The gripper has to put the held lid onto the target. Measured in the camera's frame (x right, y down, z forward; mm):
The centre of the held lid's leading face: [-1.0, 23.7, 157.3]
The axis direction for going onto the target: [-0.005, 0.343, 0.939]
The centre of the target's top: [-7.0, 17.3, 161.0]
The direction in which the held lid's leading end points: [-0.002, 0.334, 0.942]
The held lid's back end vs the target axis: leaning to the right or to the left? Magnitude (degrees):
0°
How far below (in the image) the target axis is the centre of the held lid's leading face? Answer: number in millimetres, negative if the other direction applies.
7
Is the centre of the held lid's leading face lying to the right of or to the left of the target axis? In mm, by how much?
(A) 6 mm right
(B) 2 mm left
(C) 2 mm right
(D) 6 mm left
A
